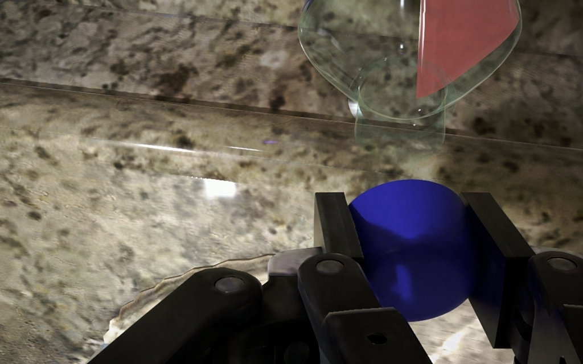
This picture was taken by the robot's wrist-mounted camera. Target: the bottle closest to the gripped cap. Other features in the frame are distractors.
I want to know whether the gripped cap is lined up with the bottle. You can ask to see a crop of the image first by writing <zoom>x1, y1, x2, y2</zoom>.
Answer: <zoom>273, 30, 583, 340</zoom>
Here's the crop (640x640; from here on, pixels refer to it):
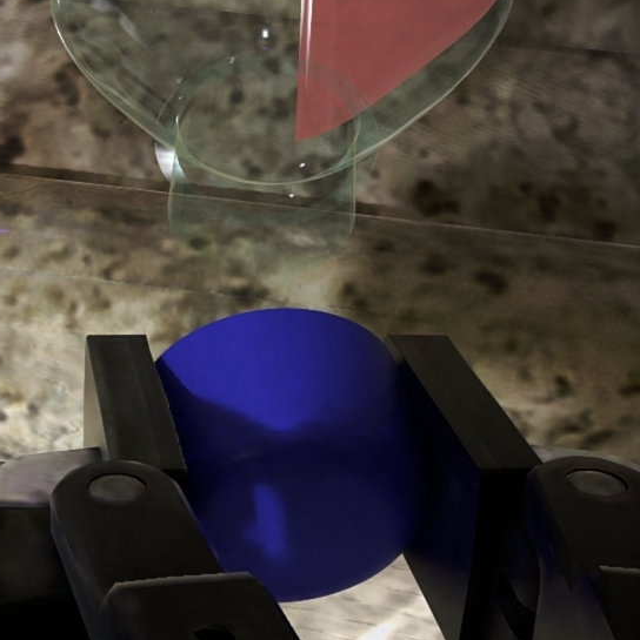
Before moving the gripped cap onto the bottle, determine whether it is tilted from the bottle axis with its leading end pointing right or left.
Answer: Left
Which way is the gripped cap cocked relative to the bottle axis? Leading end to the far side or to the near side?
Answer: Far side
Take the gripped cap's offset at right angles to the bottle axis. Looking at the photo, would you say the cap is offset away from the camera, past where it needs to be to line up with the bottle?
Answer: No
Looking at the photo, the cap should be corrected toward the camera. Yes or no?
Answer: No
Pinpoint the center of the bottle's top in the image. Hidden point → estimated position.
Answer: [260, 214]
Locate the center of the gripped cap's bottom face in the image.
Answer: [266, 401]
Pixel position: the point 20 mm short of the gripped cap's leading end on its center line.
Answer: [293, 537]
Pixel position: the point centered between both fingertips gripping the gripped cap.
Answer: [259, 406]
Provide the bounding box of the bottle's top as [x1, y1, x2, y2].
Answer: [167, 143, 356, 278]
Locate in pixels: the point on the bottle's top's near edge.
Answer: [264, 143]
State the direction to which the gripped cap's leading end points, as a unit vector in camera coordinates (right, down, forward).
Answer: [-0.03, -0.69, 0.72]
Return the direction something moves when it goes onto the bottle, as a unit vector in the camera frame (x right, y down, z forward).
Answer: [0.15, -0.75, 0.65]
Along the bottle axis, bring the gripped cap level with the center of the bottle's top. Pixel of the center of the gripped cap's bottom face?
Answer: [278, 194]
